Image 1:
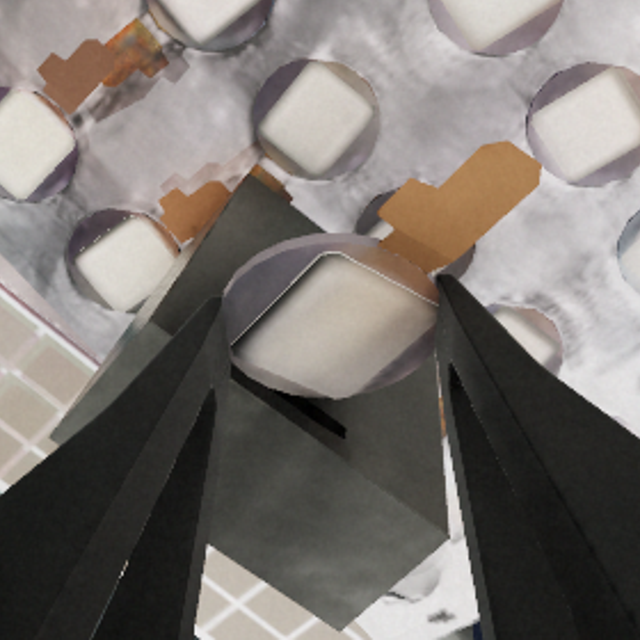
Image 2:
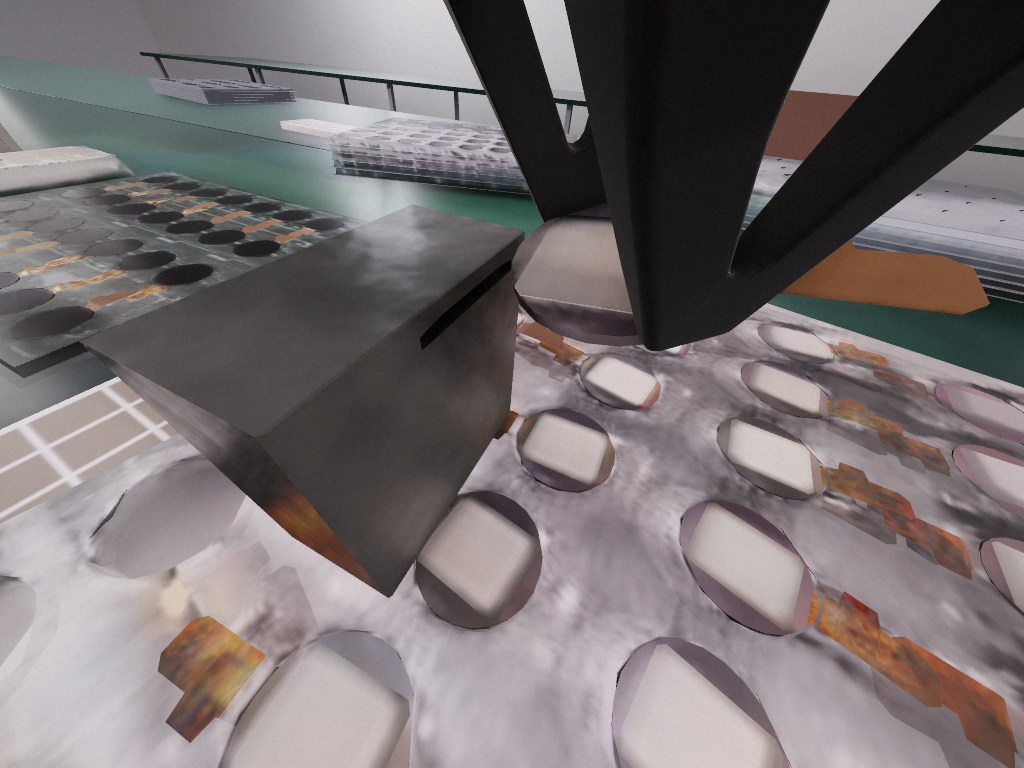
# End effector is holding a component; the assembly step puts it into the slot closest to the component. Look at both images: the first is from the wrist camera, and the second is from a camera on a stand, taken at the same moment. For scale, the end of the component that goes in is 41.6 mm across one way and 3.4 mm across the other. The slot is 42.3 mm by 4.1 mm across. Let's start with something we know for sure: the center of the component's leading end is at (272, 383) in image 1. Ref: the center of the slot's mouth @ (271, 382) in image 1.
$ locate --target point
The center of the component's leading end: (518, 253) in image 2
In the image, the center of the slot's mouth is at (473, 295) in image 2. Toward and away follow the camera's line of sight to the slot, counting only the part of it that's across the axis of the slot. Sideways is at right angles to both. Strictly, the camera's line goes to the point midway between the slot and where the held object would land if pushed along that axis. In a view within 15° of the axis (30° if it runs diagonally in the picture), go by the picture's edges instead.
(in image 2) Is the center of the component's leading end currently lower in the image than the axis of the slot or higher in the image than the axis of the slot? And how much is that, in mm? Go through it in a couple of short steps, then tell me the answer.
Leading end at (518, 253), slot at (473, 295)
Gap along the axis ≈ 9.2 mm
Pushed straight in, it lands at (481, 243)
Its miss has a component of 52.0 px toward the top of the picture
Scale that way ≈ 4.5 px/mm
Offset = 52.0 / 4.5 = 11.6 mm
=> 11.6 mm higher

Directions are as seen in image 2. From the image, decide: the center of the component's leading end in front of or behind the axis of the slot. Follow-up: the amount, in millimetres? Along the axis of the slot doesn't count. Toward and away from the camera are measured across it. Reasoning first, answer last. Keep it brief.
Image 2: leading end at (518, 253), slot at (473, 295)
Image 1: leading end at (272, 383), slot at (271, 382)
Let g be the gap along the axis, d the offset away from image 2's camera, and s the offset downward in image 2
s ≈ -11.6 mm
In image 2 it looks 6.9 mm out along the axis: 0.9 g + 0.44 d + 0.03 s = 6.9
In image 1 it looks 0.3 mm across the axis (right is positive): -0.99 d + 0.16 s = 0.3
Solving: g = 9.1 mm, d = -2.2 mm
=> 2.2 mm in front

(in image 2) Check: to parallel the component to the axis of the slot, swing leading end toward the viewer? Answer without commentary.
yes

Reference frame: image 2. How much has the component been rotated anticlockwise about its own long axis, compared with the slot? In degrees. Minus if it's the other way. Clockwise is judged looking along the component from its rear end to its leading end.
+14
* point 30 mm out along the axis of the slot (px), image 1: (357, 292)
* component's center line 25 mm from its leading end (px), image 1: (345, 312)
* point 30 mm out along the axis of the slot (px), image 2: (594, 332)
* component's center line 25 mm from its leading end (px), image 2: (639, 260)
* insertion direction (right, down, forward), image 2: [-0.90, -0.34, 0.27]
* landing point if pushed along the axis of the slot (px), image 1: (244, 411)
